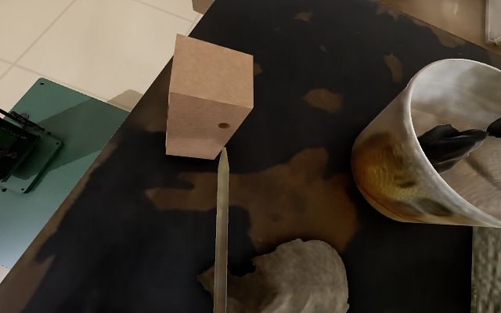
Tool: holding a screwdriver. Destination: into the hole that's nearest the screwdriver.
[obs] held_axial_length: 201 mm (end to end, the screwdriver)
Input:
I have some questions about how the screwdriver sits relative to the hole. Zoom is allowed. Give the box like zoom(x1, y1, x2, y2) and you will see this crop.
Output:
zoom(170, 100, 270, 200)
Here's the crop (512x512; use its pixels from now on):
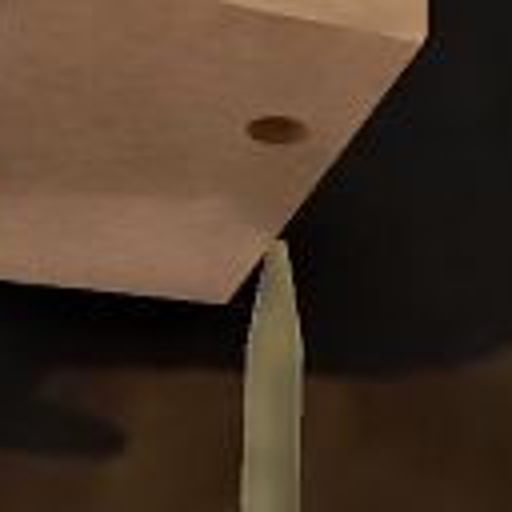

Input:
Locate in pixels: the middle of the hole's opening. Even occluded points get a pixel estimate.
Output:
(278, 131)

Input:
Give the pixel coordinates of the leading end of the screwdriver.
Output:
(277, 242)

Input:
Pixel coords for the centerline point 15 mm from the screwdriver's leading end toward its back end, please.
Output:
(275, 371)

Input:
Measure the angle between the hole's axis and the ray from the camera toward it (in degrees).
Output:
63.6

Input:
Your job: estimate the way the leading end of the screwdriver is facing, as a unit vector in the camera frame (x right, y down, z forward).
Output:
[-0.02, -0.96, 0.28]

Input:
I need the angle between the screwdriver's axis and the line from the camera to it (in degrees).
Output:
71.2

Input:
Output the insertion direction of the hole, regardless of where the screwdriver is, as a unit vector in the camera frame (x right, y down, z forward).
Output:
[0.00, -0.95, 0.32]

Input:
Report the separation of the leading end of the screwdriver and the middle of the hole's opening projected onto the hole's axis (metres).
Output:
0.0118

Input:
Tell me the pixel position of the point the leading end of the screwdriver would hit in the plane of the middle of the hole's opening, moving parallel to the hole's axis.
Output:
(280, 149)

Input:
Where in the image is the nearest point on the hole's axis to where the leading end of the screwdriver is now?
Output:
(274, 227)

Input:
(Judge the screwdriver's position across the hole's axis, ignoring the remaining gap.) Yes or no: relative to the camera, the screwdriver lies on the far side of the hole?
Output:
Yes

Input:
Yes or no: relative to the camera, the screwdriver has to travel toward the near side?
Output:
Yes

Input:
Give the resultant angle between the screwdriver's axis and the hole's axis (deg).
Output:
2.3
